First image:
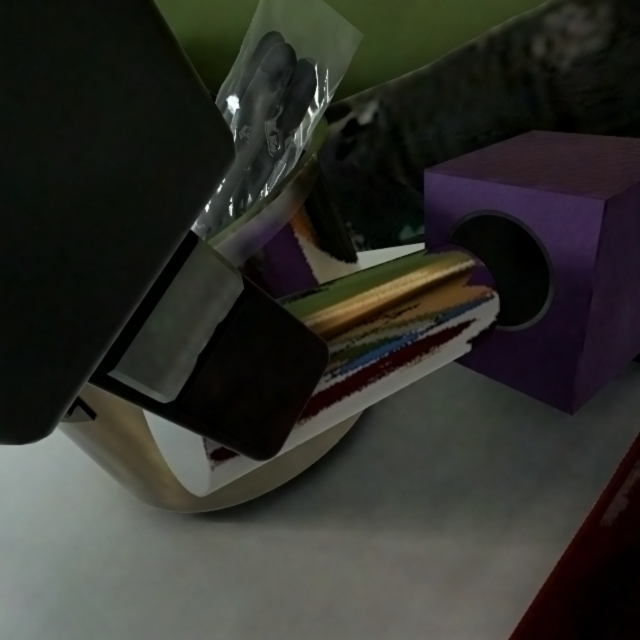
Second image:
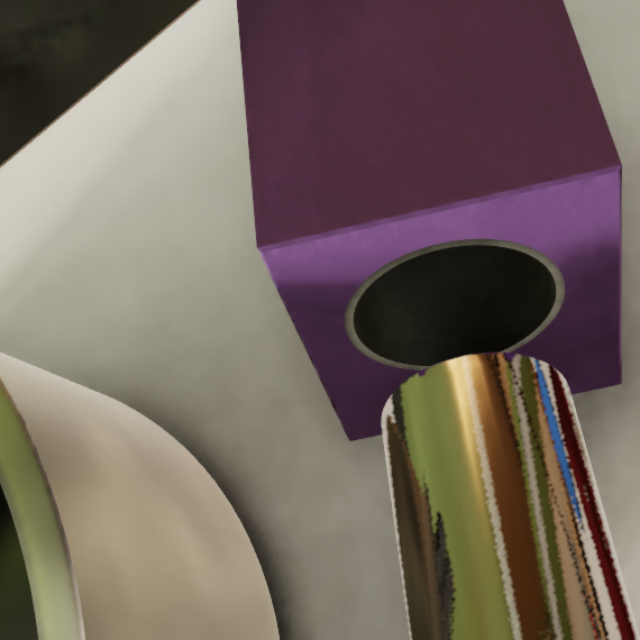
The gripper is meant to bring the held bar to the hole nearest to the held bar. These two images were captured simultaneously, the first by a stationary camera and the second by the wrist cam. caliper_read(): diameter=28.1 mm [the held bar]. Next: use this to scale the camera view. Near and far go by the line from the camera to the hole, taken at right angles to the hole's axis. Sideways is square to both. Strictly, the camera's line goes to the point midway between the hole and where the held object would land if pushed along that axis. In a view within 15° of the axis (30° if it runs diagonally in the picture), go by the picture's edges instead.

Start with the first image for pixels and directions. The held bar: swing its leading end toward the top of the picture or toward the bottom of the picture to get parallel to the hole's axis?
up

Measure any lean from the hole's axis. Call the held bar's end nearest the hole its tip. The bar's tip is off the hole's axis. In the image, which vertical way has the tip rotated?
Down

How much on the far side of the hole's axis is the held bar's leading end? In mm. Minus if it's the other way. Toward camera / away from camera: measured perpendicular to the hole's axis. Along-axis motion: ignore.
0

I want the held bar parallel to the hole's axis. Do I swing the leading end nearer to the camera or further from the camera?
nearer

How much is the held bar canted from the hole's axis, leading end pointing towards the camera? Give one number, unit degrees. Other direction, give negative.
-3
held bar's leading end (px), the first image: (452, 297)
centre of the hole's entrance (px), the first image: (493, 272)
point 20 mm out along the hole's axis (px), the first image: (447, 299)
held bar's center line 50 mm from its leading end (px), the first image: (297, 365)
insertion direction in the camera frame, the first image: [0.76, -0.38, 0.52]
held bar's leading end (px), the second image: (475, 410)
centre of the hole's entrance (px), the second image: (455, 310)
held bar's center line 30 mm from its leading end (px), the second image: (514, 600)
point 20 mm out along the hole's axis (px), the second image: (478, 421)
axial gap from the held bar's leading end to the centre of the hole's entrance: 18 mm
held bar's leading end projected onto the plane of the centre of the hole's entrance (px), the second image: (454, 311)
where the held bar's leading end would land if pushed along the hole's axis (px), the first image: (493, 273)

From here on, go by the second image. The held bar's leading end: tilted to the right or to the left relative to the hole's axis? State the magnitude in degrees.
0°

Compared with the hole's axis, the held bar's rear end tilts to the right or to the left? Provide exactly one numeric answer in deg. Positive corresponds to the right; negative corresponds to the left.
0
